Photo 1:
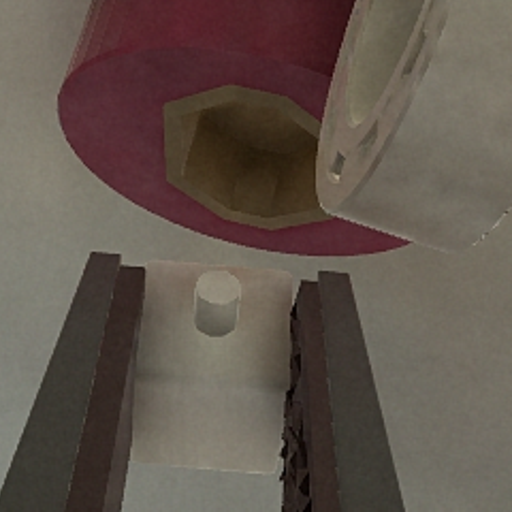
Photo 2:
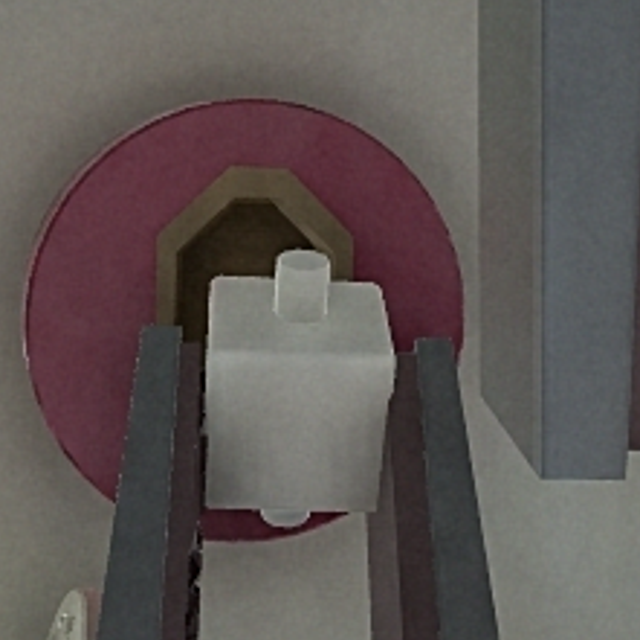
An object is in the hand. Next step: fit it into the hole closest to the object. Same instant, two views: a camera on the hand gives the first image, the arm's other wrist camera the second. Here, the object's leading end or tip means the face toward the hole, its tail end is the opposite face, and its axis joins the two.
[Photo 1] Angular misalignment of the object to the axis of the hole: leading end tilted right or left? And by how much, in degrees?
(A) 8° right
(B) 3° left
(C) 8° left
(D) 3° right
C
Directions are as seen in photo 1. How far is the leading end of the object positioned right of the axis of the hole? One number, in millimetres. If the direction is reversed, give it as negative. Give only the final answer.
0
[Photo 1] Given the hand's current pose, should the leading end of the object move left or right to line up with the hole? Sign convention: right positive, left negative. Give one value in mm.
0
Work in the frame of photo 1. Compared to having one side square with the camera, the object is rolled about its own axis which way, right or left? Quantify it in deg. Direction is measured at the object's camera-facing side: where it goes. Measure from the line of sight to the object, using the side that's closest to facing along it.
Right, 1°
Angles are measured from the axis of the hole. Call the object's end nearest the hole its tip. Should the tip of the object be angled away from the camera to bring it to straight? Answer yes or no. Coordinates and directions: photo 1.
no
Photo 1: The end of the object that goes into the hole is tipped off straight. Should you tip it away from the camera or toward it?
toward
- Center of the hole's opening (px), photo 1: (252, 163)
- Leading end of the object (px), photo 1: (215, 309)
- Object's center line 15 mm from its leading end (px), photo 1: (207, 412)
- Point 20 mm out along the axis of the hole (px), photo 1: (215, 306)
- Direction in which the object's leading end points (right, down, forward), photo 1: [0.06, -0.67, 0.74]
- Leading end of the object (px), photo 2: (291, 351)
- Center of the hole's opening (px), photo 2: (255, 324)
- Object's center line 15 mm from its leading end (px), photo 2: (296, 424)
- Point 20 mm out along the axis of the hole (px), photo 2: (291, 349)
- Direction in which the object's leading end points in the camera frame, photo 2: [-0.10, -0.39, 0.91]
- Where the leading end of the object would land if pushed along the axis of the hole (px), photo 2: (254, 325)
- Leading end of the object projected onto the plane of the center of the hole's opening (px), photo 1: (253, 163)
